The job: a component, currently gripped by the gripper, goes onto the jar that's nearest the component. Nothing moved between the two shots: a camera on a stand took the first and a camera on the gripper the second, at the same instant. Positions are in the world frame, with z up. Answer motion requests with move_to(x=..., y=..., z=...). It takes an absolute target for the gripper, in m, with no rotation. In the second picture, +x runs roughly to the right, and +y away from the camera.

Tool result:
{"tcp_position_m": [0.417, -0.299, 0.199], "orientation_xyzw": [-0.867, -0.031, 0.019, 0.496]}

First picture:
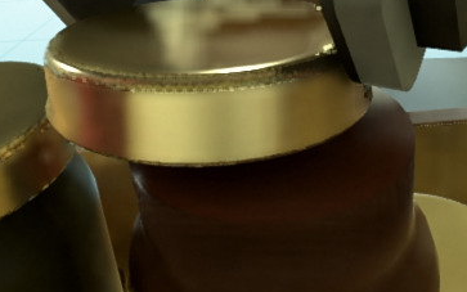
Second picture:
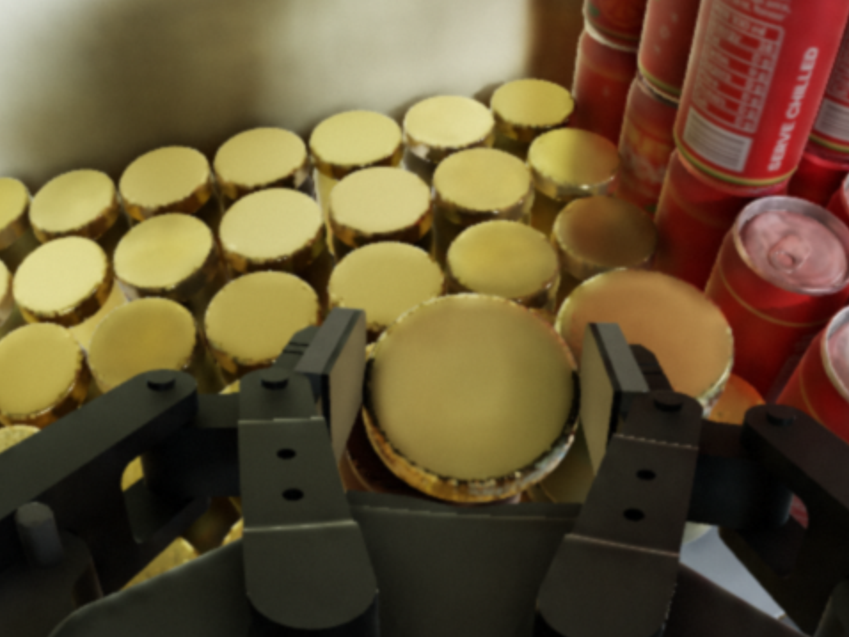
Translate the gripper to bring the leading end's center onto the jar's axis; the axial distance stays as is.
move_to(x=0.407, y=-0.300, z=0.199)

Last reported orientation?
[-0.867, -0.031, 0.019, 0.496]

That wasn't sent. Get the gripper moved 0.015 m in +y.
move_to(x=0.417, y=-0.284, z=0.199)
